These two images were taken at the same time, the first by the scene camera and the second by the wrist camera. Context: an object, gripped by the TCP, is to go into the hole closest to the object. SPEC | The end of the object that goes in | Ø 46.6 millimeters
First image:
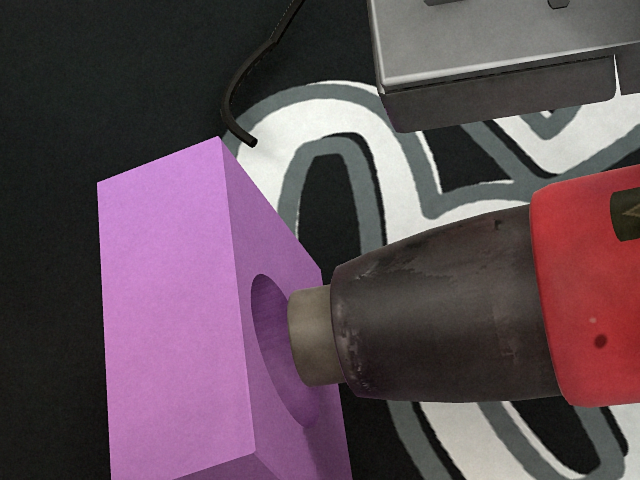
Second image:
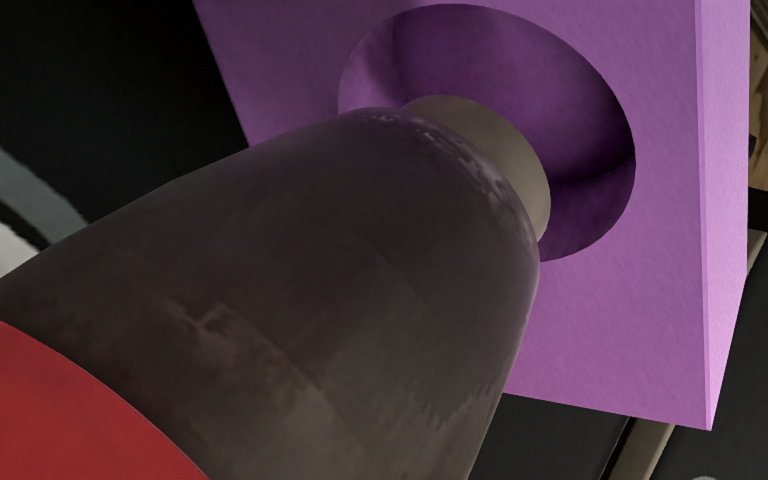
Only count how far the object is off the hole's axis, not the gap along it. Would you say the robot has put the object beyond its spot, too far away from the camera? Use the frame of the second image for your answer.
Yes

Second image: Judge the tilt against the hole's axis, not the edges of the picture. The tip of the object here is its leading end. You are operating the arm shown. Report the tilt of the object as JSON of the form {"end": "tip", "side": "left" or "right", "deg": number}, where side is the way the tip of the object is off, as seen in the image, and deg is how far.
{"end": "tip", "side": "right", "deg": 10}

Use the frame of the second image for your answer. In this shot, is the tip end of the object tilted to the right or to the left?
It's tilted to the right.

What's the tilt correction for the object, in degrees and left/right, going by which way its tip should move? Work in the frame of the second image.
10° left
